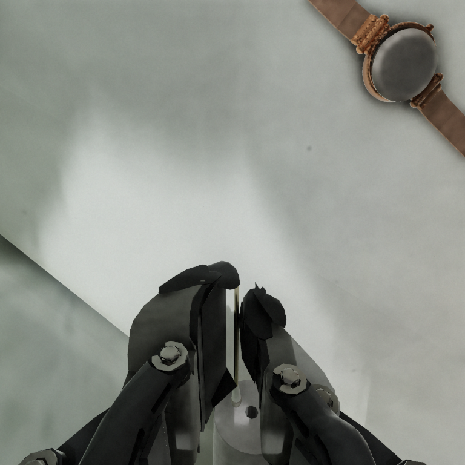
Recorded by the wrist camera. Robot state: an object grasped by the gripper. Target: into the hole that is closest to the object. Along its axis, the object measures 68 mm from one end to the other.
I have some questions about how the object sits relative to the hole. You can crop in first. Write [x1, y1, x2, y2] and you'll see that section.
[180, 350, 280, 450]
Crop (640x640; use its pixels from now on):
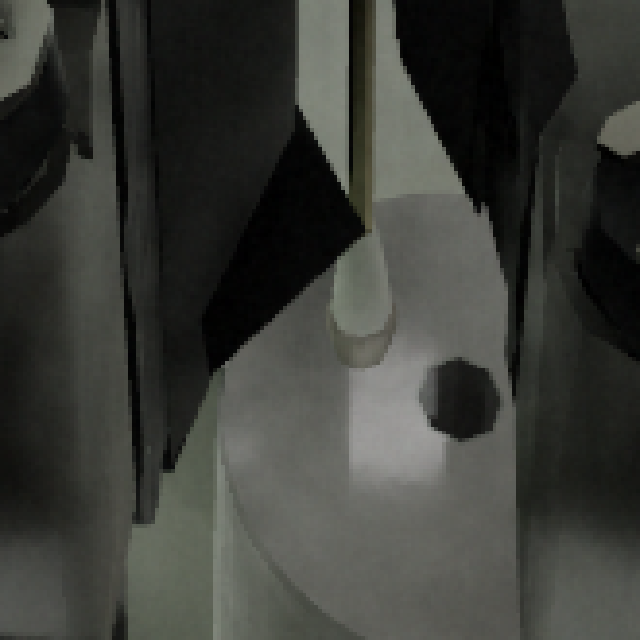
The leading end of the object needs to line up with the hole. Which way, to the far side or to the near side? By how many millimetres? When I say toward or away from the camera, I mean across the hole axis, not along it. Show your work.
Leading end at [360, 358], hole at [459, 398]
Gap along the axis ≈ 4.9 mm
Pushed straight in, it lands at [358, 401]
Its miss has a component of 16.3 px to the near side
Scale that way ≈ 12.01 px/mm
Offset = 16.3 / 12.01 = 1.4 mm
So: 1.4 mm to the far side
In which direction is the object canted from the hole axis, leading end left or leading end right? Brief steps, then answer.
Leading end at [360, 358]
30 mm back along its center line: [362, 39]
If it were straight, that would be at [376, 68]
The difference has a component of 17.4 px left
At about 13.29 px/mm, that's 17.4 / 13.29 = 1.3 mm
Its tail end leans asin(1.3 / 30) = 2° that way, so its leading end points right
So: right
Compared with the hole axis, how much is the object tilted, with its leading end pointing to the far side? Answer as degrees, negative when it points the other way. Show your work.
If it were straight, the object would be seen about 37° from end-on
It's seen about 42° from end-on
Its tail end leans 42 - 37 = 5° to the far side, so its leading end points to the near side
So: -5
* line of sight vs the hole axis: 36°
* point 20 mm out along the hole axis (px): [475, 215]
